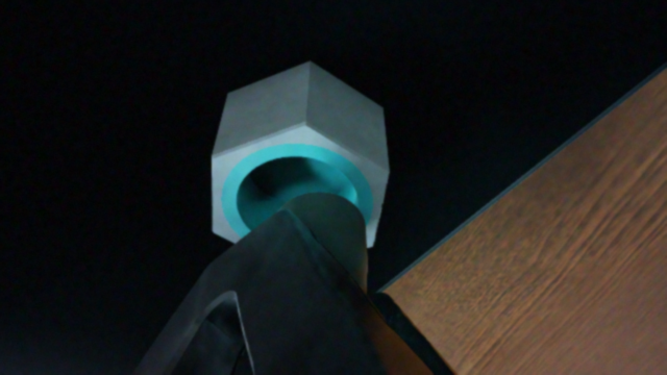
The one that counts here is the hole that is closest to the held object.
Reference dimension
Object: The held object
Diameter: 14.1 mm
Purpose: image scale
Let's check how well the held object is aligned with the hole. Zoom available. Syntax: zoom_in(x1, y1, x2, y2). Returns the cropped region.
zoom_in(150, 40, 450, 340)
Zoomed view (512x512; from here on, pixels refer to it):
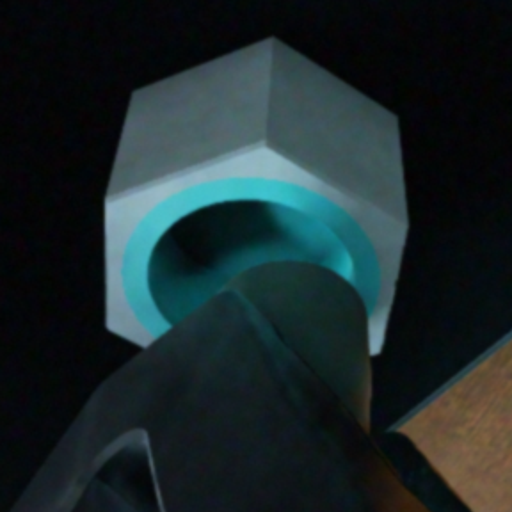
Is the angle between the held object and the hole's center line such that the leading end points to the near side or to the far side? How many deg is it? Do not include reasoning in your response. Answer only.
Far side, 5°
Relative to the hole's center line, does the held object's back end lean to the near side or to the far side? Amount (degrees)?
Near side, 5°
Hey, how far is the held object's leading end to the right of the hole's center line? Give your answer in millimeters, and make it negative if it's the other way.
3.6
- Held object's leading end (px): [289, 320]
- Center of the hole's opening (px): [251, 282]
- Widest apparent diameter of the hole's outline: 208 px
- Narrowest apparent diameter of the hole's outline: 156 px
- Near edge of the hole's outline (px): [254, 199]
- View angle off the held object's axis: 38°
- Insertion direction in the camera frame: [0.01, -0.64, 0.77]
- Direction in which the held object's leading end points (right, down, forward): [0.01, -0.57, 0.82]
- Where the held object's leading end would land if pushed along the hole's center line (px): [290, 284]
